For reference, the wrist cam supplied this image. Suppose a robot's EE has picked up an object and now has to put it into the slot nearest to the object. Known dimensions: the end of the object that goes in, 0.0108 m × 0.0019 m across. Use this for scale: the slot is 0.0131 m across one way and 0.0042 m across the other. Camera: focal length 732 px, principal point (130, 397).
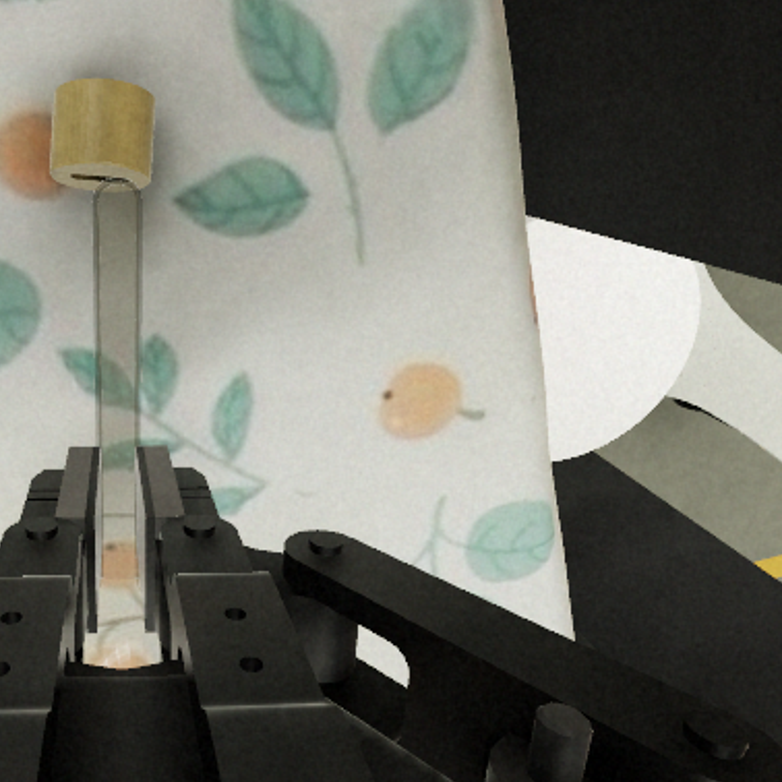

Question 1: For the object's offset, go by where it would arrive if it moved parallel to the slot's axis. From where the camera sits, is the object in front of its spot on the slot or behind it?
in front

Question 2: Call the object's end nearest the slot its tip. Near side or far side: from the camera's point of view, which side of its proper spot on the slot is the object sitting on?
Near side

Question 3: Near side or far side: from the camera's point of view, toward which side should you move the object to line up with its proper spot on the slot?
Far side

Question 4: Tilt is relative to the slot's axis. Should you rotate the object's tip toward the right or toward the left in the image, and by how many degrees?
Toward the right, 4°

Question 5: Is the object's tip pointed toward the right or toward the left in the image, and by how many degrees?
Toward the left, 4°

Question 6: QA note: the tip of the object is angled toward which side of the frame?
Left

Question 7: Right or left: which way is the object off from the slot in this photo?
It's off to the right.
